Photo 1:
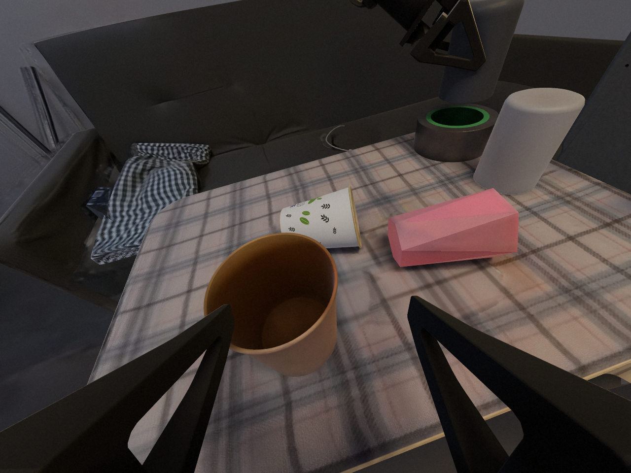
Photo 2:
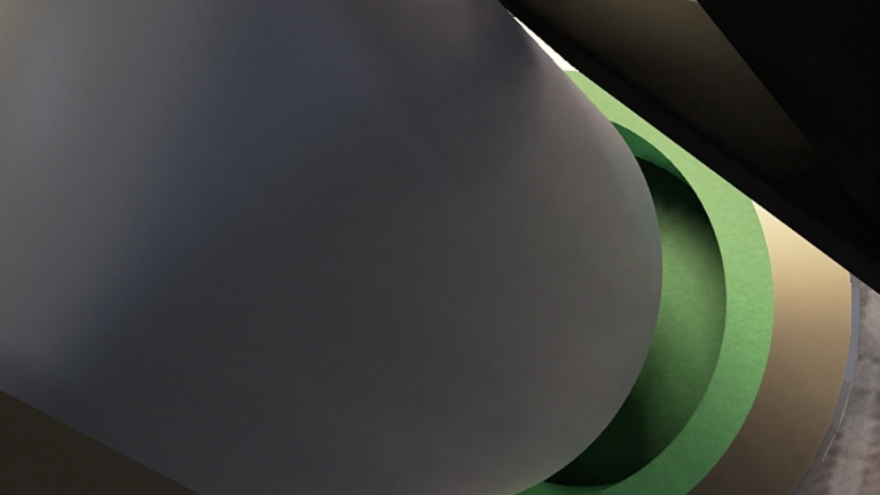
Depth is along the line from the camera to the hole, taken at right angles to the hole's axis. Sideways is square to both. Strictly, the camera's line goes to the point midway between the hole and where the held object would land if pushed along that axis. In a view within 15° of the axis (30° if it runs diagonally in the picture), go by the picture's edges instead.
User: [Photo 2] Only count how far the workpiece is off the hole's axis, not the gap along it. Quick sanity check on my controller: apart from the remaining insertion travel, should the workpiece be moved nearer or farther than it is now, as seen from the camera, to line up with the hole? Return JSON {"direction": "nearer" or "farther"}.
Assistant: {"direction": "nearer"}
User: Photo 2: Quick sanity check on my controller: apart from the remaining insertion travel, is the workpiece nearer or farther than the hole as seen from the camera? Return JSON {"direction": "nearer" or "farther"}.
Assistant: {"direction": "farther"}
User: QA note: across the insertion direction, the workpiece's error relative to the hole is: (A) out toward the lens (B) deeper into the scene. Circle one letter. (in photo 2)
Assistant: B
